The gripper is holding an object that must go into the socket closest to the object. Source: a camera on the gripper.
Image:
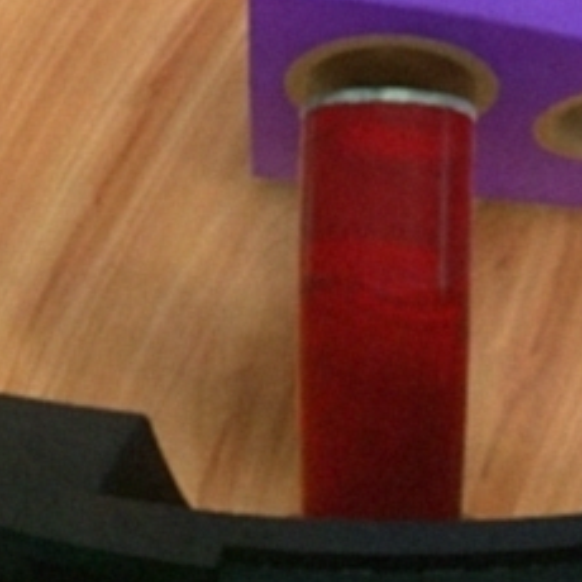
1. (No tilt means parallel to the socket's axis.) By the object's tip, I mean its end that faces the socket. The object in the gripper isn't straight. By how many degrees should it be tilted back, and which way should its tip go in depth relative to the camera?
12.9°, tip away from the camera

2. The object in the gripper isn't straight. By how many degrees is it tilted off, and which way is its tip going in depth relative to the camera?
12.9°, tip toward the camera

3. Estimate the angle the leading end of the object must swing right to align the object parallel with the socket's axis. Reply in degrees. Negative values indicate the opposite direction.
+0.4

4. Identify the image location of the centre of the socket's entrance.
(391, 92)

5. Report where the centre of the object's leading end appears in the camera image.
(388, 110)

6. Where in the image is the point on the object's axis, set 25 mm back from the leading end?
(385, 218)

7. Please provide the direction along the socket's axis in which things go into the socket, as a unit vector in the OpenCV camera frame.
[0.02, -0.97, 0.24]

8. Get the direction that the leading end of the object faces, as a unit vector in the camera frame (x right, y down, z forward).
[0.02, -1.00, 0.02]

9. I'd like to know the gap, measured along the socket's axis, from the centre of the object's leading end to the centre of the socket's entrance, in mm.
4.9

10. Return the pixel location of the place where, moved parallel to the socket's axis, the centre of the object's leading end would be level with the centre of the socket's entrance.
(389, 91)

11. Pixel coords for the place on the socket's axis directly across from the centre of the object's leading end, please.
(390, 110)

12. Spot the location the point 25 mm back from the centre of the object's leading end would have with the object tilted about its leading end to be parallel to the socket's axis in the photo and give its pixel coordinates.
(385, 214)
